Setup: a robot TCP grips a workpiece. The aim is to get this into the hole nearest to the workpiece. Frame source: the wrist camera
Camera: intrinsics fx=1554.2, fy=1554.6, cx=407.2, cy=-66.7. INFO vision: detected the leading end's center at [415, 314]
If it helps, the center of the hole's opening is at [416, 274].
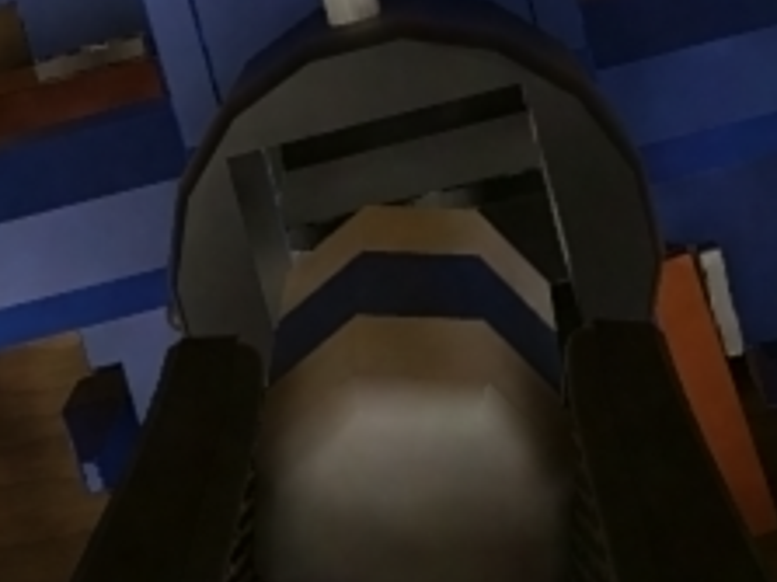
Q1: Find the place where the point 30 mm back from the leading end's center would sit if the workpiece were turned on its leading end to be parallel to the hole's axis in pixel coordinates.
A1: [418, 476]
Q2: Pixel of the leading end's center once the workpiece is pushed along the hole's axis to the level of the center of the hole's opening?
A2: [415, 279]
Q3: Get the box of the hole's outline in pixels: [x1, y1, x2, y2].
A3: [224, 80, 604, 463]
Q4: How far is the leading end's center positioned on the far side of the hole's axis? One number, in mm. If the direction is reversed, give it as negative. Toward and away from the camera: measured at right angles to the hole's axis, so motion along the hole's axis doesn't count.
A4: +0.4
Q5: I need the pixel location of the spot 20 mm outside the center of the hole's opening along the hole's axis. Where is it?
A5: [417, 359]
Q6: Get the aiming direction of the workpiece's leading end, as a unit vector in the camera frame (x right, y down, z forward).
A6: [0.01, -0.27, 0.96]
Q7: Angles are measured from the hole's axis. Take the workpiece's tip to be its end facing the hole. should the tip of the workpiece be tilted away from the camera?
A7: yes
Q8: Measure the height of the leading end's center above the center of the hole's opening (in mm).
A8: 9.0 mm
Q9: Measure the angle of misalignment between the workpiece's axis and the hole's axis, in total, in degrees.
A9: 9 degrees
